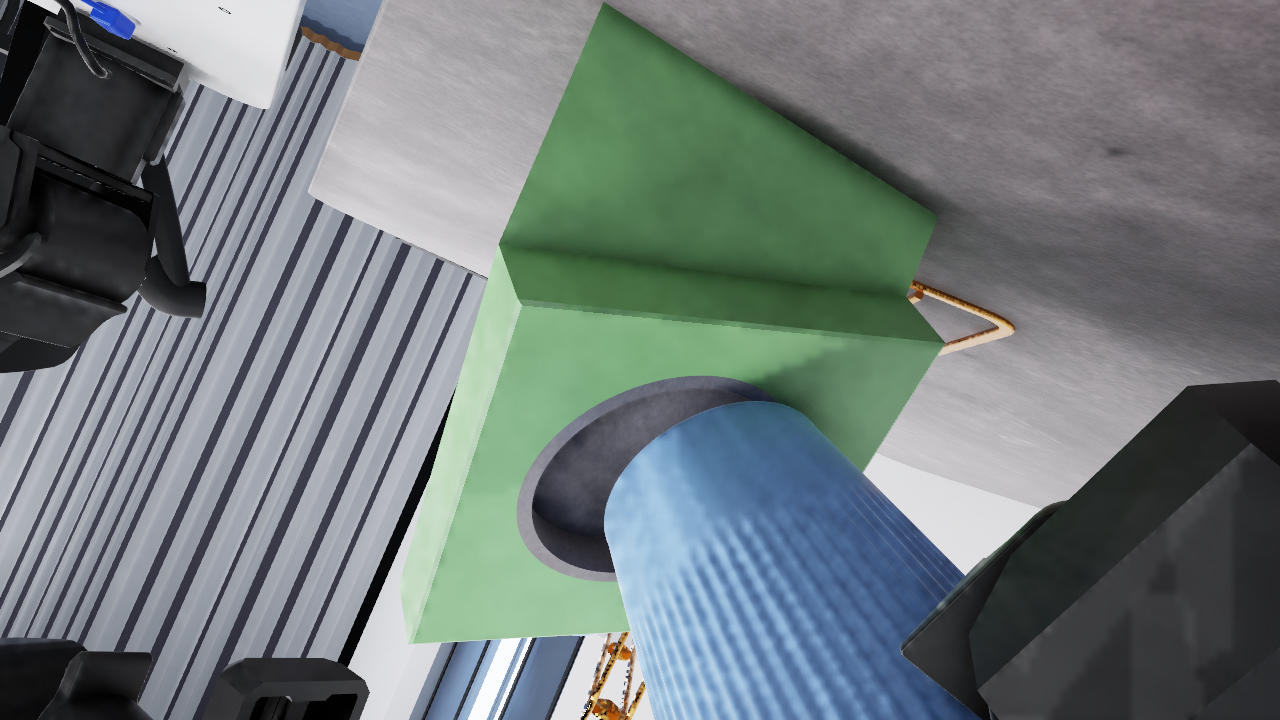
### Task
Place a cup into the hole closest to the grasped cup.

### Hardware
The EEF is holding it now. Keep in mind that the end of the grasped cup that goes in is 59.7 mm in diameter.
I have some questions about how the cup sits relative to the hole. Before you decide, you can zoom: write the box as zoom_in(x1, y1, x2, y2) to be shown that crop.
zoom_in(310, 50, 980, 720)
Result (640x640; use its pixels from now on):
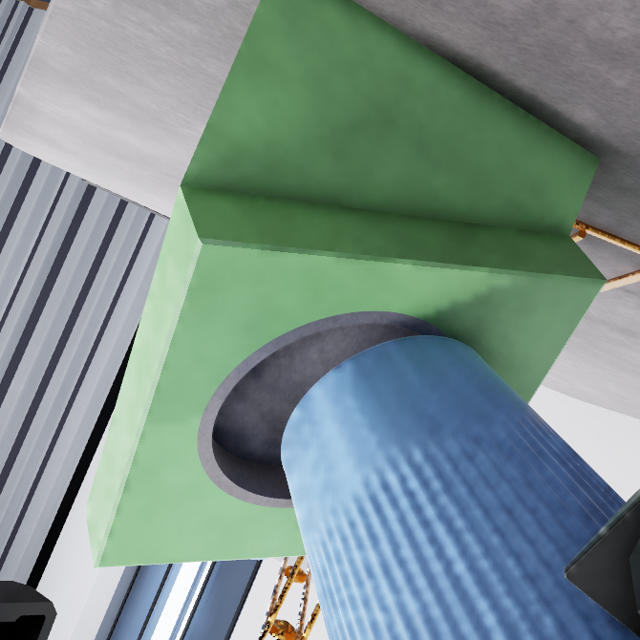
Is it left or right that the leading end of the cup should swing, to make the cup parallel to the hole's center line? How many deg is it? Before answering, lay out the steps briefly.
Leading end at (384, 417)
50 mm back along its center line: (478, 580)
If it were straight, that would be at (466, 585)
The difference has a component of 13.1 px right
At about 4.62 px/mm, that's 13.1 / 4.62 = 2.8 mm
Its tail end leans asin(2.8 / 50) = 3° that way, so its leading end points left
=> 3° right
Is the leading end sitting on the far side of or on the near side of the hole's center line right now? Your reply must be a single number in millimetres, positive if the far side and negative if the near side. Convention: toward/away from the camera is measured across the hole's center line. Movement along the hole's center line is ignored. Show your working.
Leading end at (384, 417), hole at (334, 417)
Gap along the axis ≈ 2.6 mm
Pushed straight in, it lands at (381, 410)
Its miss has a component of 12.8 px to the far side
Scale that way ≈ 2.44 px/mm
Offset = 12.8 / 2.44 = 5.2 mm
=> 5.2
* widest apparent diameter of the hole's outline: 251 px
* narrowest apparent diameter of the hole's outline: 157 px
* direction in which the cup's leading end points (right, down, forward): [-0.35, -0.61, 0.71]
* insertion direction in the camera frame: [-0.30, -0.63, 0.72]
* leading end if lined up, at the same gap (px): (337, 425)
